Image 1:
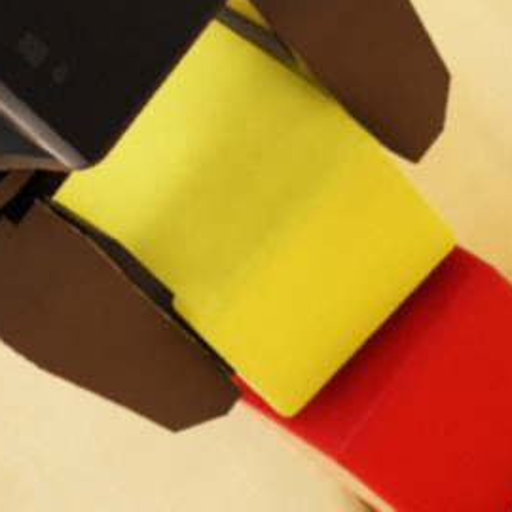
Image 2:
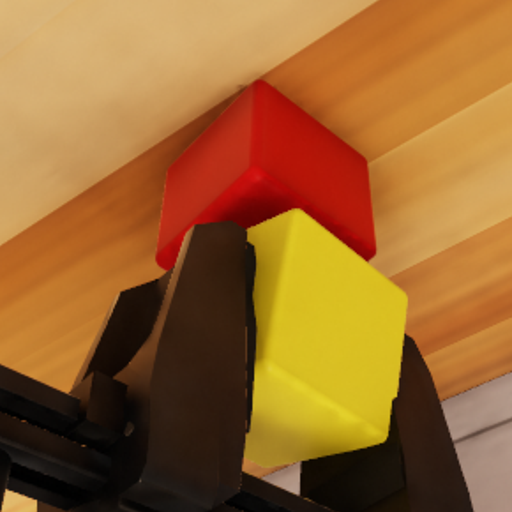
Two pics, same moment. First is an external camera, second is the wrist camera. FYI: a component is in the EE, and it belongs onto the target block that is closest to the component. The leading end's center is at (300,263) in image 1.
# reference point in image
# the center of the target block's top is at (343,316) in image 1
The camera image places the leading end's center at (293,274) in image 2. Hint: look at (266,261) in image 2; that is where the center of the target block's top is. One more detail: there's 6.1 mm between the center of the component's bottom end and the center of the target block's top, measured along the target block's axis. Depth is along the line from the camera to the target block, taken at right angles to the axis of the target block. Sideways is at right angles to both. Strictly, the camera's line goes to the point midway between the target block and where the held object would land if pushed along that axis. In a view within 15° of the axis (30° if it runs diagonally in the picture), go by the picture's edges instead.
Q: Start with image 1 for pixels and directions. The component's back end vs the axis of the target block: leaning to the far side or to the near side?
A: Near side

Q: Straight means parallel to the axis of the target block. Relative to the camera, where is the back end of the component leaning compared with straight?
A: Toward the camera

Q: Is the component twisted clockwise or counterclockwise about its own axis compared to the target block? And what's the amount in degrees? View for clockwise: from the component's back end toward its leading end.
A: Clockwise, 6°

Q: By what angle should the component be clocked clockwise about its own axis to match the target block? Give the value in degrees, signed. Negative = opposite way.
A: -6

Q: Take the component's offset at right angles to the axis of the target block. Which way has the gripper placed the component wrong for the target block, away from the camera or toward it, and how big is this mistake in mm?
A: Away from the camera, 5.4 mm.

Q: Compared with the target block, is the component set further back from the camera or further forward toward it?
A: Further back

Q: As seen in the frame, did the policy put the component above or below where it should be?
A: Above

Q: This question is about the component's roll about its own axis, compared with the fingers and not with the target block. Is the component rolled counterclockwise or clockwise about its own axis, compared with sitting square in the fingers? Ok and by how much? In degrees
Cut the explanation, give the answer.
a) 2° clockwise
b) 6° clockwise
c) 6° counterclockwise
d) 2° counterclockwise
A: b

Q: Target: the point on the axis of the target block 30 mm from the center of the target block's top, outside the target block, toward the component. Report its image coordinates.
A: (203,190)

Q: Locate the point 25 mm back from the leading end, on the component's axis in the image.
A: (223,178)

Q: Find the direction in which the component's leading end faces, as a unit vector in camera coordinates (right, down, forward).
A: [0.37, 0.42, 0.83]

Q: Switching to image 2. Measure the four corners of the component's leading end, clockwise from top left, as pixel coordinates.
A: (175,256), (297,202), (411,293), (290,332)

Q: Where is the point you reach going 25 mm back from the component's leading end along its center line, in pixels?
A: (270,402)

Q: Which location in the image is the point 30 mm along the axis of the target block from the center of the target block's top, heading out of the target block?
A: (265,391)

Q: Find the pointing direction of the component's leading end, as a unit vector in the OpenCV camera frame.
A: [0.13, -0.88, 0.46]

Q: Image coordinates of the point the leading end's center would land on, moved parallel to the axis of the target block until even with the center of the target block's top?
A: (293,251)

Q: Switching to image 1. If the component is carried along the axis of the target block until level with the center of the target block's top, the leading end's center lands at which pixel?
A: (327,288)
